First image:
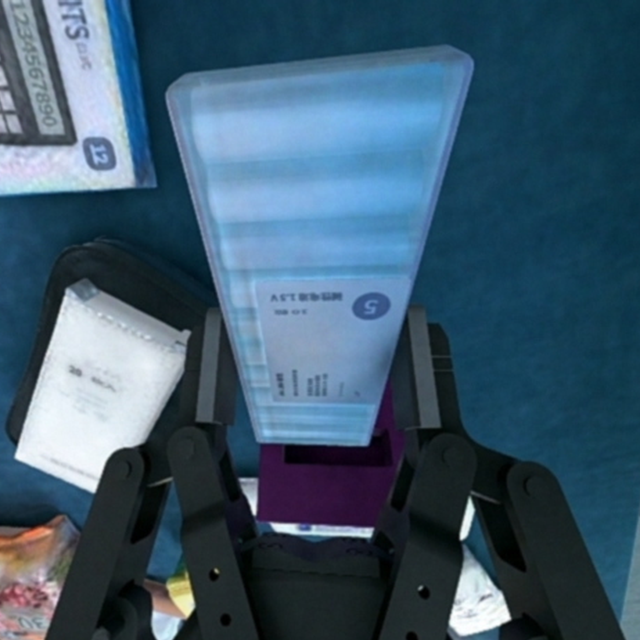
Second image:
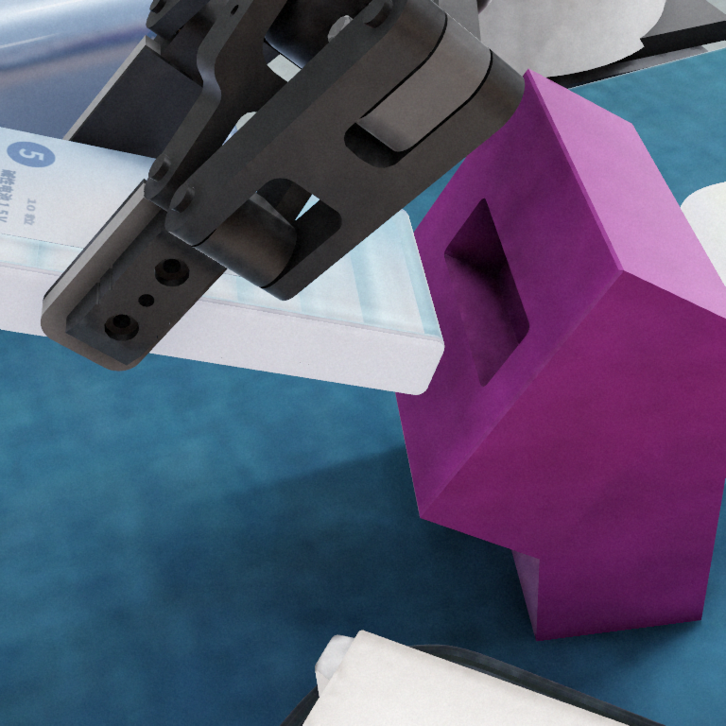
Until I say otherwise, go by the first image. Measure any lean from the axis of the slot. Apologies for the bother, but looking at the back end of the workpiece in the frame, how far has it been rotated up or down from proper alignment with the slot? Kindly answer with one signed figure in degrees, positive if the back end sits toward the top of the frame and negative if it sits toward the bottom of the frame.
+12.5°
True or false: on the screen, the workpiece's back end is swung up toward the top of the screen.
True
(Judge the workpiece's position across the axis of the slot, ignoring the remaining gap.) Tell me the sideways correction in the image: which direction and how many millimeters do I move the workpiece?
Right, 14 mm
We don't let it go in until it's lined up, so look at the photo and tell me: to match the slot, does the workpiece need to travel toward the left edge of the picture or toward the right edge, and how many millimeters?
Toward the right edge, 14 mm
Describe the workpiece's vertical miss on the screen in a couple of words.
Too far up
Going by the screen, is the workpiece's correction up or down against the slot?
The correction is down on the screen.
